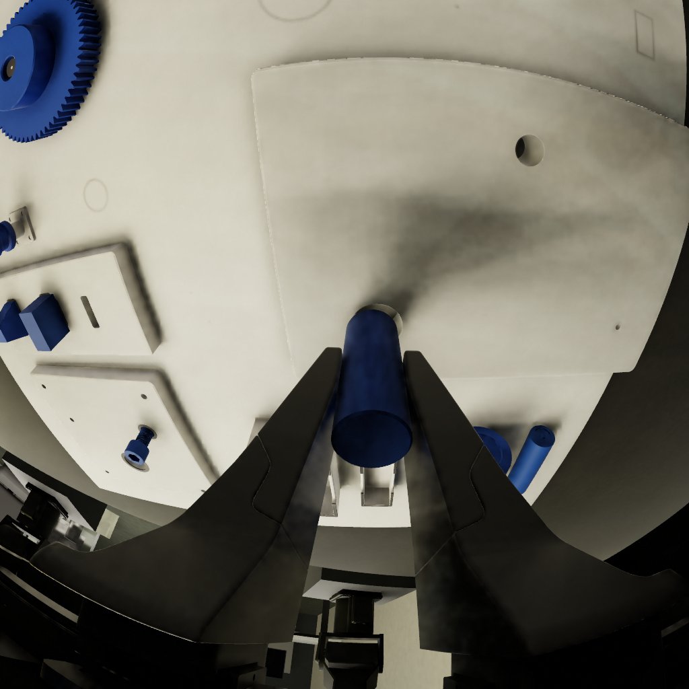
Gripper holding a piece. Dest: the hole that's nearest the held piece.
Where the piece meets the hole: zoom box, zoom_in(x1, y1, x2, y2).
zoom_in(230, 260, 480, 510)
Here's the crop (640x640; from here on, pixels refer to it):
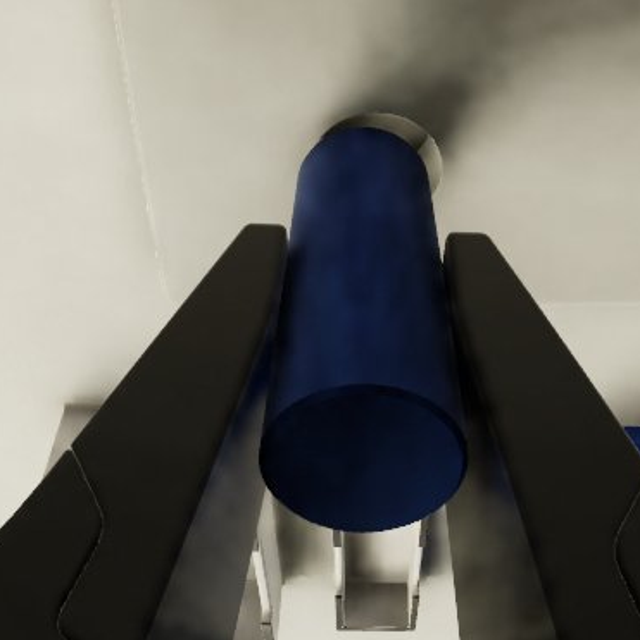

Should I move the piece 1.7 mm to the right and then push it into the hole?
No. Tilt the piece's back end 8 degrees further from the camera, pivoting on its leading end. Then make that move, and slide it straight in.
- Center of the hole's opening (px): (375,170)
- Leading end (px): (363,186)
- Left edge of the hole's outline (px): (310,171)
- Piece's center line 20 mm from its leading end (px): (363,271)
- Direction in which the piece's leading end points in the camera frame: [0.07, -0.48, 0.88]
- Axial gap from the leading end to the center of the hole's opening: 4.2 mm
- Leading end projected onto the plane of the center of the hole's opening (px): (362,168)
